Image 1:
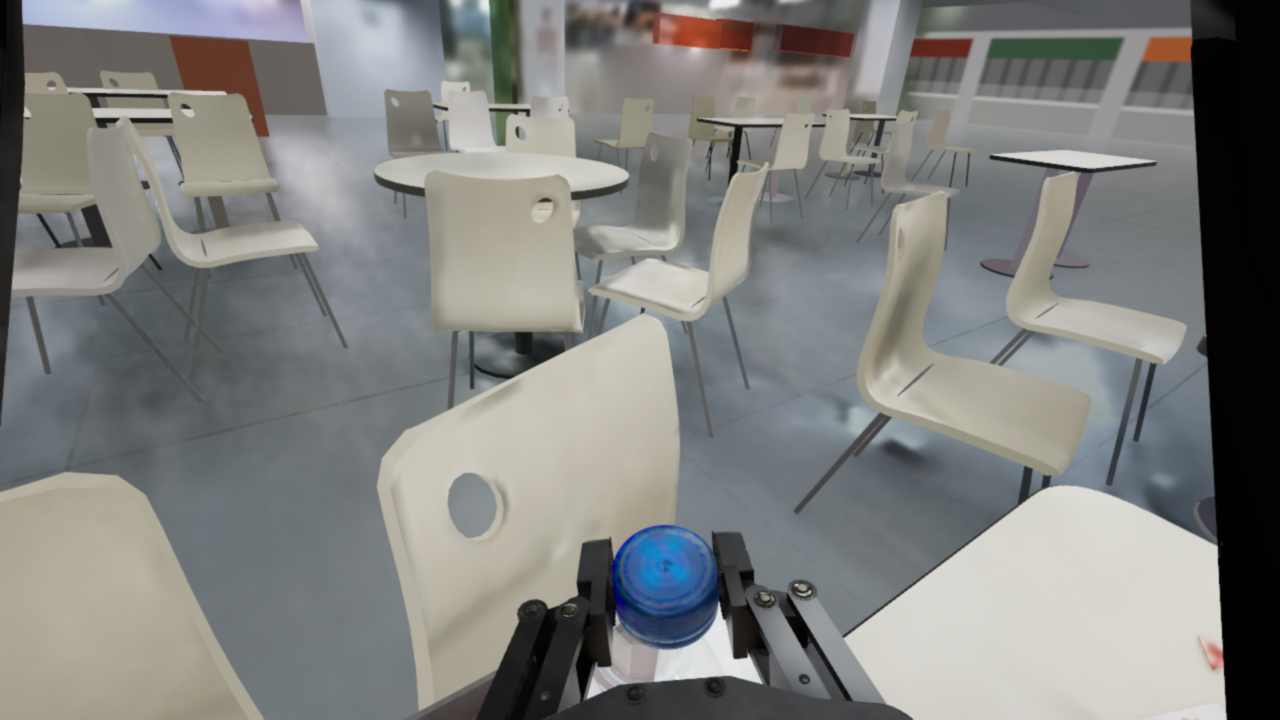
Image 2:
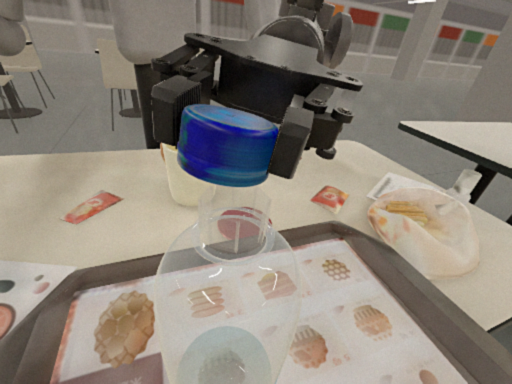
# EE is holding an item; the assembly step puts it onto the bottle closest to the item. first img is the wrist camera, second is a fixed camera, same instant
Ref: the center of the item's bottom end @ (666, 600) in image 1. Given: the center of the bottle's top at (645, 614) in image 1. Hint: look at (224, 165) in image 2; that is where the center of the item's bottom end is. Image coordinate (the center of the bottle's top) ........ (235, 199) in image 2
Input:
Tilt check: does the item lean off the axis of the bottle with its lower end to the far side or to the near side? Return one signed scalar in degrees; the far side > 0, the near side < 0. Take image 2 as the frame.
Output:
-4
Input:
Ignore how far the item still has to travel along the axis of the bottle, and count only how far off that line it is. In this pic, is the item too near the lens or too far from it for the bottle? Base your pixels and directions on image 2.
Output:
Too far
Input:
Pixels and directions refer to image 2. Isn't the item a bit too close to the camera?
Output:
No
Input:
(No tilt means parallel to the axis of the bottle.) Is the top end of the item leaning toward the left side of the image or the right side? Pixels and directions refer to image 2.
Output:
Right side
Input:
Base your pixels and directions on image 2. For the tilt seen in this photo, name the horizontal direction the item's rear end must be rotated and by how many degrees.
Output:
Left, 8°
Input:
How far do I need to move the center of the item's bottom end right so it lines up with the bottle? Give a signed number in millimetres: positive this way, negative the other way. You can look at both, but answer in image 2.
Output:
+4.5
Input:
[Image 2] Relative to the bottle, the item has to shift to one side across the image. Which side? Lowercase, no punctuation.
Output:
right
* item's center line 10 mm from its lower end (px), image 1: (665, 580)
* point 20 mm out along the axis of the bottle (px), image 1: (649, 569)
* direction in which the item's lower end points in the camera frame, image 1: [0.06, 0.83, 0.56]
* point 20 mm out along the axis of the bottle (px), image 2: (239, 146)
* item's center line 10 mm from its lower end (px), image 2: (229, 138)
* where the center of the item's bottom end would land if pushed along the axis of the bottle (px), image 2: (223, 191)
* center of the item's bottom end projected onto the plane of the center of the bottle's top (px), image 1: (664, 623)
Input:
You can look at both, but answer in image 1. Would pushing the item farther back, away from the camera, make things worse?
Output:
No
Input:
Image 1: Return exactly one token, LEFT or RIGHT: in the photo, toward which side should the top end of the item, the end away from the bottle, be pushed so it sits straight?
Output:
RIGHT
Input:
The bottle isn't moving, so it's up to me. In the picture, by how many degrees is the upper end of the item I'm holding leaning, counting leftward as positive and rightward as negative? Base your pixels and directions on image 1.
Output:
6°
